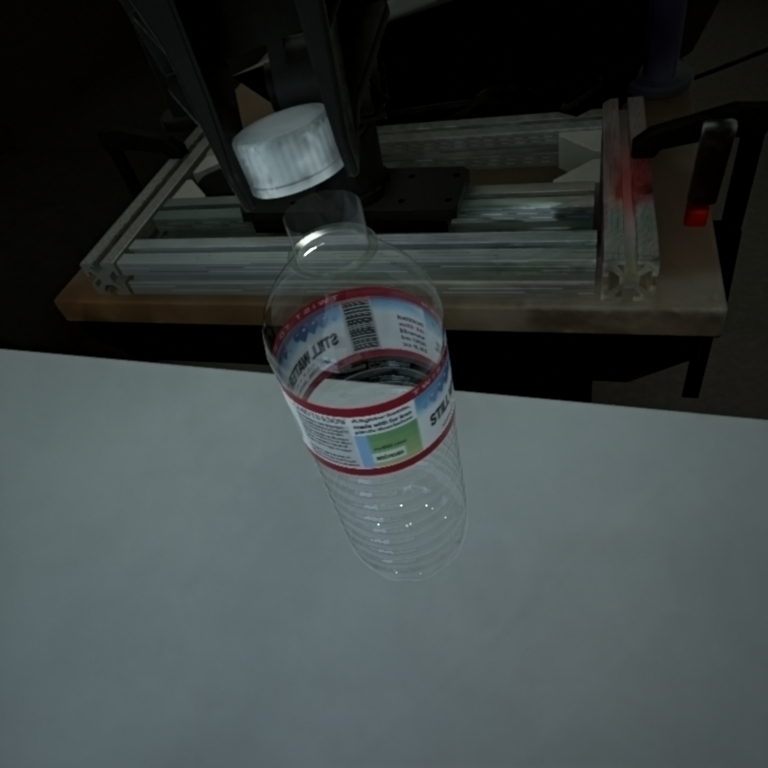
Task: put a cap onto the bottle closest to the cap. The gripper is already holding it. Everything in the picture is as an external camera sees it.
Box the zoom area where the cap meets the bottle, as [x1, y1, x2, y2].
[170, 80, 490, 400]
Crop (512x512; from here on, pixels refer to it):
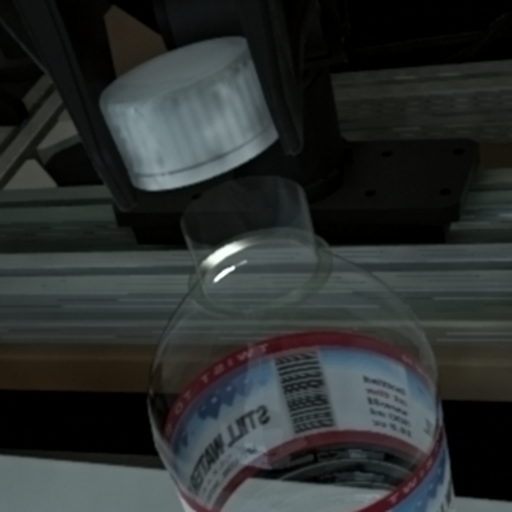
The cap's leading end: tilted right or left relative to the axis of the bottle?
right
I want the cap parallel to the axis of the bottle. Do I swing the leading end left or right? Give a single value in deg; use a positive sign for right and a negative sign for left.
-6
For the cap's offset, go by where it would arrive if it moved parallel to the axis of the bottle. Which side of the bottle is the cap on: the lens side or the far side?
the lens side
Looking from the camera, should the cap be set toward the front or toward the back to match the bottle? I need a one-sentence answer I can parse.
It should be set toward the back.
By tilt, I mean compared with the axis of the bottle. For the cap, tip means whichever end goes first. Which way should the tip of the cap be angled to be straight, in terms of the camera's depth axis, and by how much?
Away from the camera, 9°
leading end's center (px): [206, 150]
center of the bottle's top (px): [259, 268]
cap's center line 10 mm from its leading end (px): [184, 94]
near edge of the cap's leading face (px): [212, 176]
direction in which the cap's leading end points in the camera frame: [0.30, 0.75, 0.59]
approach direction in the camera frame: [0.17, 0.68, 0.71]
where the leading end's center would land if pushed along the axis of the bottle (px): [247, 290]
